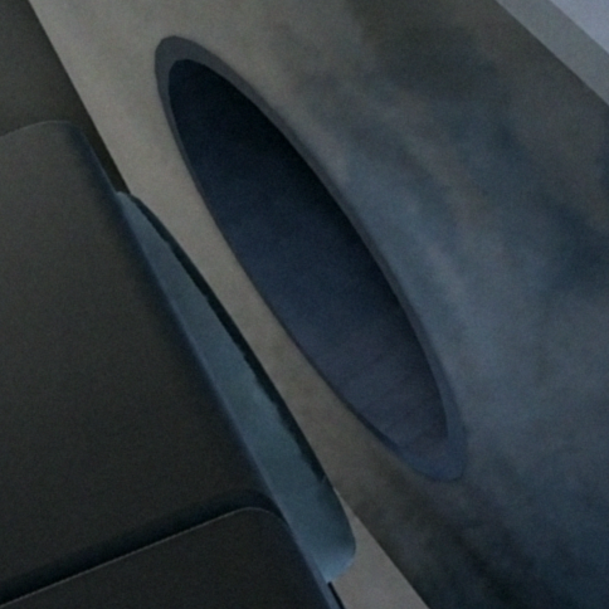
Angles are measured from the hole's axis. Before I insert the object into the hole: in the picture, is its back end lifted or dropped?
Lifted

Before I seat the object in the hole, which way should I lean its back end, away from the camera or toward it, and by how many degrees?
Toward the camera, by 4 degrees.

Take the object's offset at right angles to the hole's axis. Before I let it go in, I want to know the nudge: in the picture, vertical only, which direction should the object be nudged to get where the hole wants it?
Up

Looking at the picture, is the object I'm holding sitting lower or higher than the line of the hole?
lower
